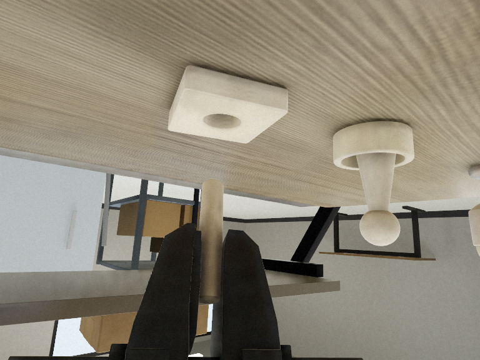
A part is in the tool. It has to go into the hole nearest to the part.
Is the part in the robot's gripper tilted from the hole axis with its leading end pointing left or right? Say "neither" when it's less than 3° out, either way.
neither
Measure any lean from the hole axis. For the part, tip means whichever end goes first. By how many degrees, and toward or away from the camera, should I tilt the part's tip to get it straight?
25 degrees, toward the camera.
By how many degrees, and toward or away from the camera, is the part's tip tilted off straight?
25 degrees, away from the camera.
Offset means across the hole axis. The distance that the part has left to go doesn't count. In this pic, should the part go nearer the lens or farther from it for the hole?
Farther
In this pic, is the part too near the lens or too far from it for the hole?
Too near
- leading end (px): (213, 184)
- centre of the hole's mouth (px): (222, 122)
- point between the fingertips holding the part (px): (210, 239)
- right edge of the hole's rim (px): (241, 124)
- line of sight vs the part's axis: 54°
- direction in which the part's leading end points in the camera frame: [-0.02, -0.80, 0.60]
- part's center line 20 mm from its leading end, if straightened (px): (209, 232)
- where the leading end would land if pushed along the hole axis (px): (217, 118)
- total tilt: 25°
